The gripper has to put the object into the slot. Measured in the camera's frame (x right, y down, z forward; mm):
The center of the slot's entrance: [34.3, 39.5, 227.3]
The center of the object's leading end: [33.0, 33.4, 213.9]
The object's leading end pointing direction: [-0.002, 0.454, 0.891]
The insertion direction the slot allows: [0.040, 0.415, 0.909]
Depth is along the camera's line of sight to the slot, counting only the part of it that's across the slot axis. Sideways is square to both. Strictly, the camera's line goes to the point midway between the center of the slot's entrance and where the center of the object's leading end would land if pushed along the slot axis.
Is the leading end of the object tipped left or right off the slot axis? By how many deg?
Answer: 1° left
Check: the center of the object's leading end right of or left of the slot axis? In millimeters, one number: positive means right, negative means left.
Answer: -1
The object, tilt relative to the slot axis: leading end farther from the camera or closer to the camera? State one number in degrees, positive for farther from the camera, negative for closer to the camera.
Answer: -3
